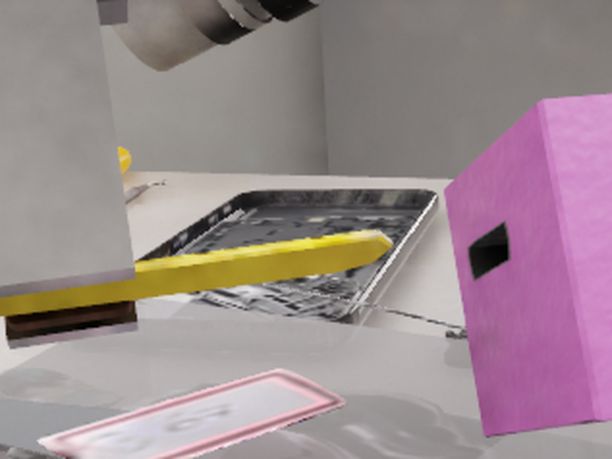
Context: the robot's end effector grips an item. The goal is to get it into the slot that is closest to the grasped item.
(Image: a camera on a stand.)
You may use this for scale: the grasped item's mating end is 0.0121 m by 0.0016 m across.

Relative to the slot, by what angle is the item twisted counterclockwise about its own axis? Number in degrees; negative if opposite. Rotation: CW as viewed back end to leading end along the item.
8

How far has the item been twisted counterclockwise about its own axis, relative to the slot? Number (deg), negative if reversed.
8

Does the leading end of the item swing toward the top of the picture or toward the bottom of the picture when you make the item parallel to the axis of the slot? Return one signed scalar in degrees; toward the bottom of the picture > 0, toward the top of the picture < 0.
1

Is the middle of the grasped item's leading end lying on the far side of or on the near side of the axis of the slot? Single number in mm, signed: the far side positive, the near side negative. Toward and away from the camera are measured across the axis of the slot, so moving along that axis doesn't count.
1.4

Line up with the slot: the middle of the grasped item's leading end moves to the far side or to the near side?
near side
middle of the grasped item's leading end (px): (390, 246)
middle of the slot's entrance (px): (488, 252)
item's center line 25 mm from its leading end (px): (190, 270)
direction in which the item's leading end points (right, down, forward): [0.98, -0.11, 0.17]
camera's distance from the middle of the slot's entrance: 14.8 cm
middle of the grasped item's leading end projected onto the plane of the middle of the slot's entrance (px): (483, 236)
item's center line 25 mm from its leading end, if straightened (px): (190, 266)
